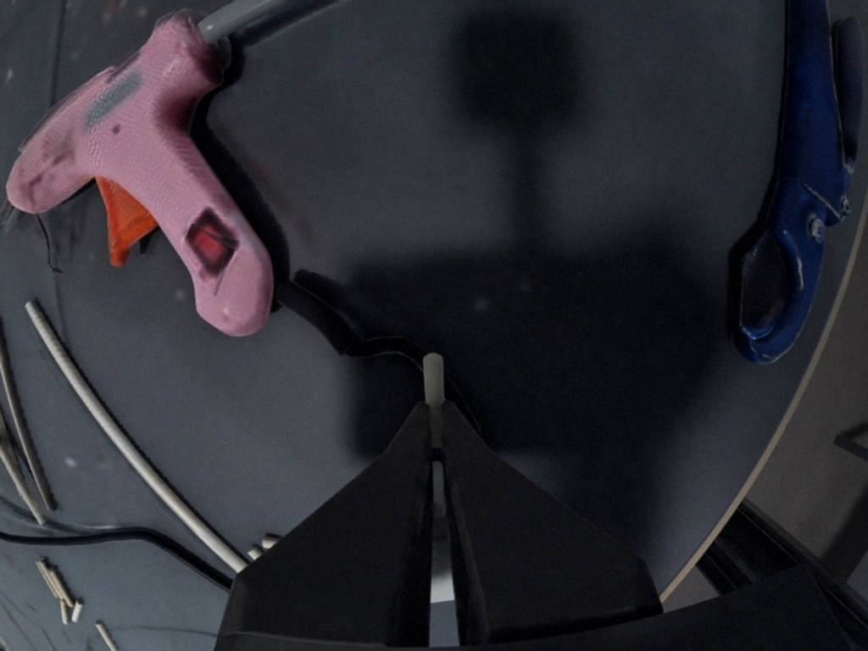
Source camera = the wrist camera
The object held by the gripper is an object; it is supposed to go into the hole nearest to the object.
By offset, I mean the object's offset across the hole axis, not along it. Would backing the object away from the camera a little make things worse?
Yes
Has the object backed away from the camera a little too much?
Yes
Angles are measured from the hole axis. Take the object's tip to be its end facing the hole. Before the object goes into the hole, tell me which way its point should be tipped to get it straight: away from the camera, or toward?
Toward
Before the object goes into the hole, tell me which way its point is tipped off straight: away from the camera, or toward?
Away
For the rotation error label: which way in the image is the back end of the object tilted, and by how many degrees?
Left, 6°
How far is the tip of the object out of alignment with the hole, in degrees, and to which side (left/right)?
6 degrees, right
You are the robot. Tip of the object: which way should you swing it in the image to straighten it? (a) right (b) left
b
